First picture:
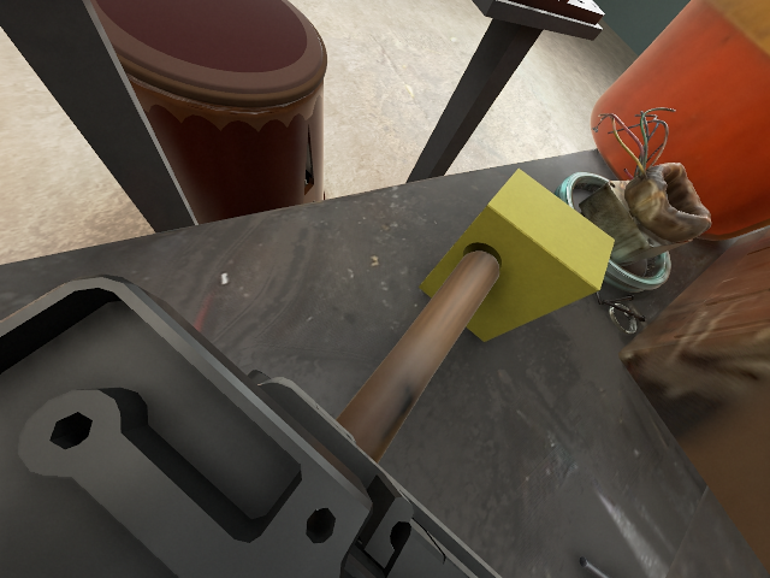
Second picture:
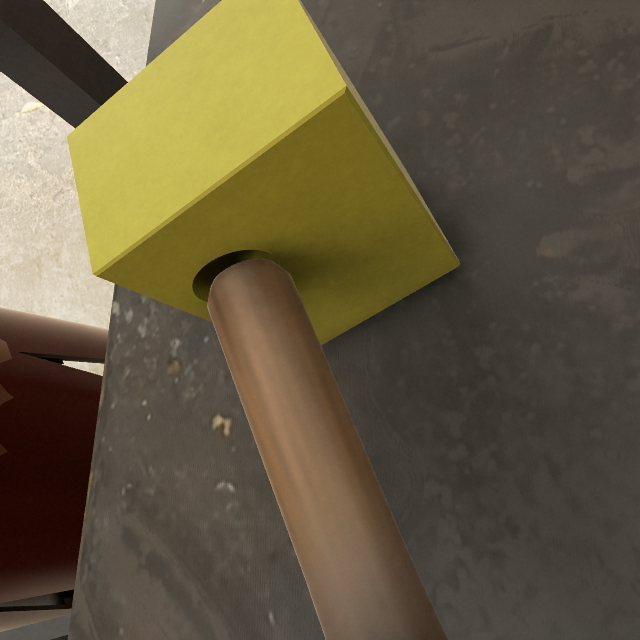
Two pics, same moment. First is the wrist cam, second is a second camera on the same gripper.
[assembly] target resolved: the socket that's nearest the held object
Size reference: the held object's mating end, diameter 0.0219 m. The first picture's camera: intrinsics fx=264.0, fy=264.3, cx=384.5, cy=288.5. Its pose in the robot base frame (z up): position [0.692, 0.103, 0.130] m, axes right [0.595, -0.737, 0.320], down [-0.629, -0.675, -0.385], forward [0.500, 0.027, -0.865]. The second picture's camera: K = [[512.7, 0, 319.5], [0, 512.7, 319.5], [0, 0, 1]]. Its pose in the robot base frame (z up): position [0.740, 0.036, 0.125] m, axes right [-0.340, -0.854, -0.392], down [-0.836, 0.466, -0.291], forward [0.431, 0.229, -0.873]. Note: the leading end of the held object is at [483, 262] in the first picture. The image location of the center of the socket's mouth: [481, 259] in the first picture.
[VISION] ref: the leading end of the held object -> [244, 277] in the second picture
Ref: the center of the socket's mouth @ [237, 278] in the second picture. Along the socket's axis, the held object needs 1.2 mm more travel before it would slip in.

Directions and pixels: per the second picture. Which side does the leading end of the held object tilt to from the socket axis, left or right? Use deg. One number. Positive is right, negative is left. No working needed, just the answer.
-2
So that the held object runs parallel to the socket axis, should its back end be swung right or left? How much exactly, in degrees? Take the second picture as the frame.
2° left
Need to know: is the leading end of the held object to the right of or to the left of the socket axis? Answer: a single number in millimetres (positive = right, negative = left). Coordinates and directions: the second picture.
1.7
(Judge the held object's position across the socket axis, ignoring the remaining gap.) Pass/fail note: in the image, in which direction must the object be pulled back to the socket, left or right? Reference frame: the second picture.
Left
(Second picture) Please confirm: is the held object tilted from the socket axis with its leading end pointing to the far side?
No
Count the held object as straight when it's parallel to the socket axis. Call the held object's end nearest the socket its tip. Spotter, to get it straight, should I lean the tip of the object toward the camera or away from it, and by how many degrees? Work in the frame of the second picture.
Away from the camera, 4°
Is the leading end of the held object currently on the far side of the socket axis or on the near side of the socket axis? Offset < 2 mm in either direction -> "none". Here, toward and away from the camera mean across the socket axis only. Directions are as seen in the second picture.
none
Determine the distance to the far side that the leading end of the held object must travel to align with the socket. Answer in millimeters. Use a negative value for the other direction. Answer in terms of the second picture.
1.3
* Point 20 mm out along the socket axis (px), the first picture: [466, 280]
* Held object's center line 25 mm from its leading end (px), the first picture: [462, 291]
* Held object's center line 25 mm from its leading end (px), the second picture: [278, 366]
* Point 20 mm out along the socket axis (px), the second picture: [260, 346]
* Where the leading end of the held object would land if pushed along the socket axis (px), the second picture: [243, 273]
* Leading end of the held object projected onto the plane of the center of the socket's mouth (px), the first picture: [484, 261]
